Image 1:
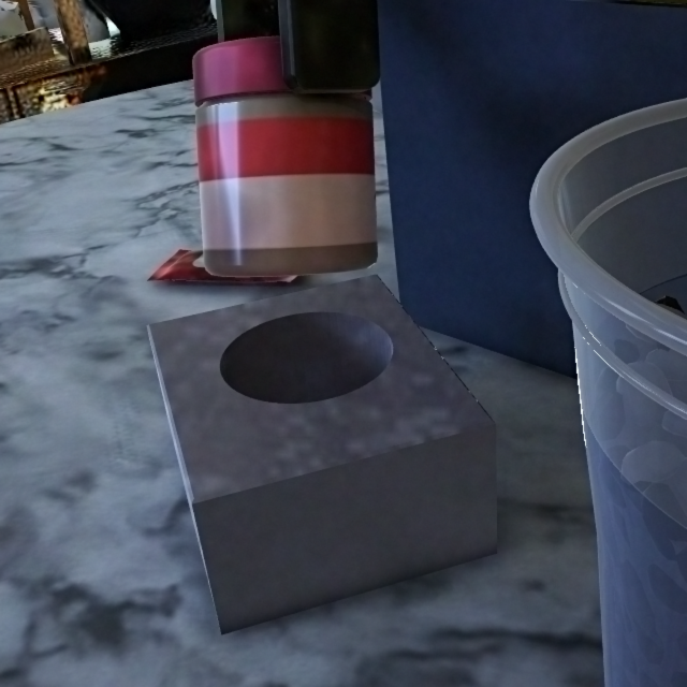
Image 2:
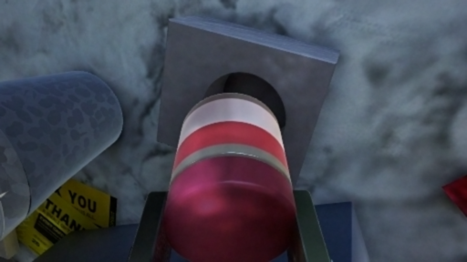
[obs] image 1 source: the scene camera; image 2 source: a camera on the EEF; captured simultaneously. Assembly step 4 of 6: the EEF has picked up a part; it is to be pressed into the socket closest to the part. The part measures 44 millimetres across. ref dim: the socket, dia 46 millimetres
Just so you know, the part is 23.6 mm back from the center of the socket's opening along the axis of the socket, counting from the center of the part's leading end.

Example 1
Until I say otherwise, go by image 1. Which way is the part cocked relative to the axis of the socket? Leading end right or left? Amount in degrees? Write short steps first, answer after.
Leading end at [291, 271]
50 mm back along its center line: [281, 68]
If it were straight, that would be at [265, 73]
The difference has a component of 17.3 px right
At about 4.24 px/mm, that's 17.3 / 4.24 = 4.1 mm
Its rear end leans asin(4.1 / 50) = 5° that way, so its leading end points left
=> left, 5°
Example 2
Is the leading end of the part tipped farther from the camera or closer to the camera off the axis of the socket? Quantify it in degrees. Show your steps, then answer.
If it were straight, the part would be seen about 64° from end-on
It's seen about 87° from end-on
Its rear end leans 87 - 64 = 23° farther from the camera, so its leading end points closer to the camera
=> closer, 23°
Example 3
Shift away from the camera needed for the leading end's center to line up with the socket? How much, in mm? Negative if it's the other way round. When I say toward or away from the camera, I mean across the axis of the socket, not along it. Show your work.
Image 1: leading end at [291, 271], socket at [306, 354]
Image 2: leading end at [230, 133], socket at [241, 116]
Let g be the gap along the axis, d the offset away from image 1's camera, and s the offset to the right in image 1
s ≈ -0.9 mm
In image 1 it looks 21.2 mm out along the axis: 0.86 g + 0.51 d = 21.2
In image 2 it looks 1.6 mm across the axis (right is positive): 0.95 d + 0.3 s = 1.6
Solving: g = 23.5 mm, d = 2.0 mm
=> -2.0
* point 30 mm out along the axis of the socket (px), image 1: [292, 251]
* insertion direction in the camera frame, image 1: [0.09, 0.86, 0.51]
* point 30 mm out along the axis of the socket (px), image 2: [220, 138]
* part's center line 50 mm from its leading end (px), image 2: [230, 222]
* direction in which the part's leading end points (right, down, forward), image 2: [-0.01, -0.58, 0.82]
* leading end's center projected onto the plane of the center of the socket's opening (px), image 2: [245, 116]
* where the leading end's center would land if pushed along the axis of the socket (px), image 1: [302, 350]
